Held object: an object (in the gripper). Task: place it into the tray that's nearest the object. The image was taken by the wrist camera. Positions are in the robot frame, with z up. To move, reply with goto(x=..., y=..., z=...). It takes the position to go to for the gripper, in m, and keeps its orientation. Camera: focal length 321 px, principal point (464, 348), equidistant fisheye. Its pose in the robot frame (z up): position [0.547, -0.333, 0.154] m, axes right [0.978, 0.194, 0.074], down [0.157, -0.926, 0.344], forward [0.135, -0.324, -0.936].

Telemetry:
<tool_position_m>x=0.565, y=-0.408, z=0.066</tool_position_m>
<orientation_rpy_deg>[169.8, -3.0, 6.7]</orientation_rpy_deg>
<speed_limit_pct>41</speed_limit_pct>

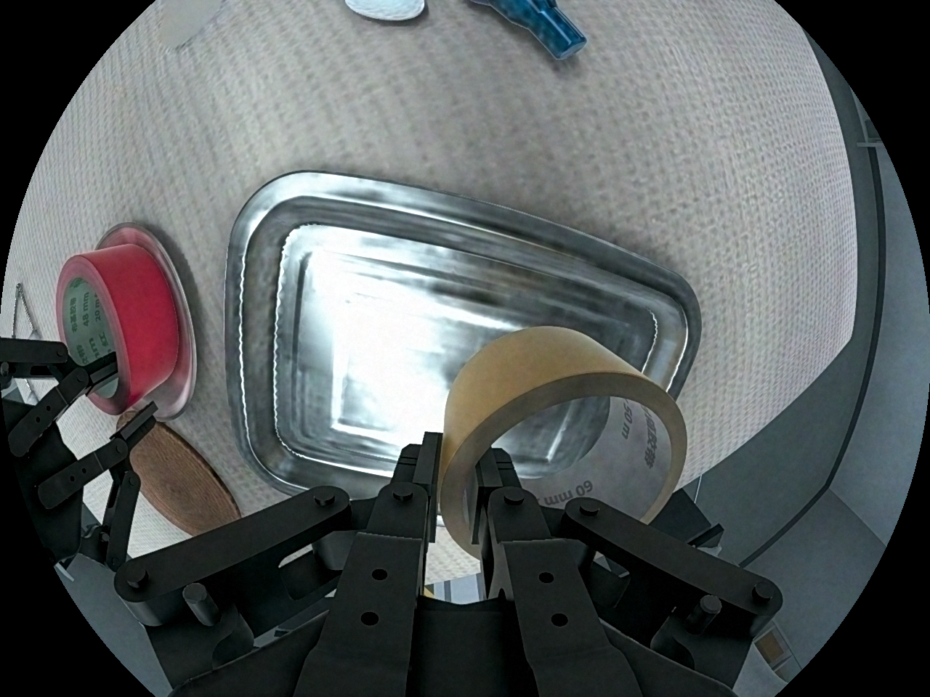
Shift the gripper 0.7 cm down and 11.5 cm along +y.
goto(x=0.565, y=-0.293, z=0.059)

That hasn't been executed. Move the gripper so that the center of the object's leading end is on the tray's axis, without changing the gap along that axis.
goto(x=0.529, y=-0.412, z=0.066)
